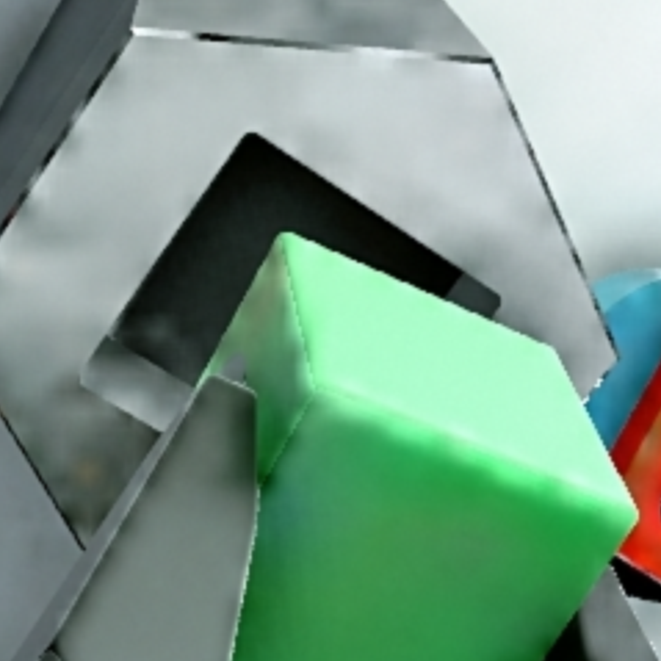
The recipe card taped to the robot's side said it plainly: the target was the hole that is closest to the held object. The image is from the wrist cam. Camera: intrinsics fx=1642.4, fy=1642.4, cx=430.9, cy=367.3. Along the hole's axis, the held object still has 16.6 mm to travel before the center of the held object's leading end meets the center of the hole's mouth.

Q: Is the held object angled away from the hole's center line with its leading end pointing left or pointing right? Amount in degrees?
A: Left, 2°
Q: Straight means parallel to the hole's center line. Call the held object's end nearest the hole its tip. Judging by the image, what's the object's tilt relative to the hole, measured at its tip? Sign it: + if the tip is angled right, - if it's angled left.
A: -2°
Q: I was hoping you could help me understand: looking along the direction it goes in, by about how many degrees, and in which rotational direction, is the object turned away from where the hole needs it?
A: 8° counterclockwise
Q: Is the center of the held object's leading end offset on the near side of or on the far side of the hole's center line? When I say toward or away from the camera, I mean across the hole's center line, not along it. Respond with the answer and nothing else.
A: Far side
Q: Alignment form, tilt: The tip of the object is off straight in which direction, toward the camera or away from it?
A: The tip is off straight by 7° toward the camera.
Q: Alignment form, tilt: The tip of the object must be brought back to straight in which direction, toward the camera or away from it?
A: The tip must be brought back 7° away from the camera.
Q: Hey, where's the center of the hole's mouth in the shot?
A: (291, 339)
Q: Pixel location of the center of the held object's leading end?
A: (349, 416)
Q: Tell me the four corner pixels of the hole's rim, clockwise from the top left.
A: (248, 126), (506, 299), (330, 531), (73, 380)
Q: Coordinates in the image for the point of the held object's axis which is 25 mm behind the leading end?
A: (392, 582)
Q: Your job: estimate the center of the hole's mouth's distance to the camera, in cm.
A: 15.8 cm
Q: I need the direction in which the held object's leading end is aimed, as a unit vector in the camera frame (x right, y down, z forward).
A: [-0.17, -0.46, 0.87]
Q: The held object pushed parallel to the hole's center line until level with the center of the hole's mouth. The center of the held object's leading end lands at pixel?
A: (335, 349)
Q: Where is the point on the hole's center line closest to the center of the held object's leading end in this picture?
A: (300, 405)
